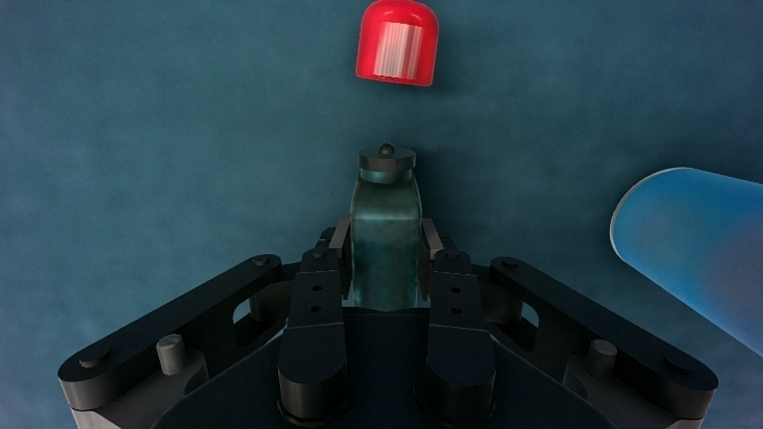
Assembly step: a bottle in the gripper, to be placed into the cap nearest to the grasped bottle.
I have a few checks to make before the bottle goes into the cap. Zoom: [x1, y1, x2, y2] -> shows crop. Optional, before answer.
[260, 20, 580, 340]
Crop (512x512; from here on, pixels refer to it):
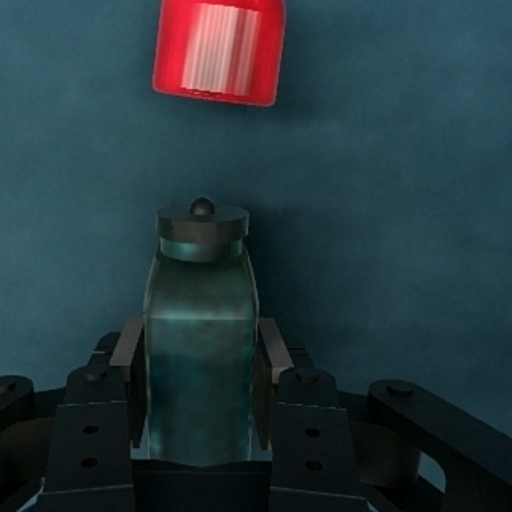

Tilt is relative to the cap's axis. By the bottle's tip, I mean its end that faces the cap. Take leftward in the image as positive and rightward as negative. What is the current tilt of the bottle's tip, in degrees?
7°

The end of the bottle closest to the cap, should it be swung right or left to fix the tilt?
It should be swung right.
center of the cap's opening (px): (213, 98)
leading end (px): (202, 196)
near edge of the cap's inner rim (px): (212, 99)
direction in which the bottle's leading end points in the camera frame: [0.01, -0.93, -0.38]
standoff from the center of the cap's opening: 23 mm
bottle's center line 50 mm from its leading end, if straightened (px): (180, 370)
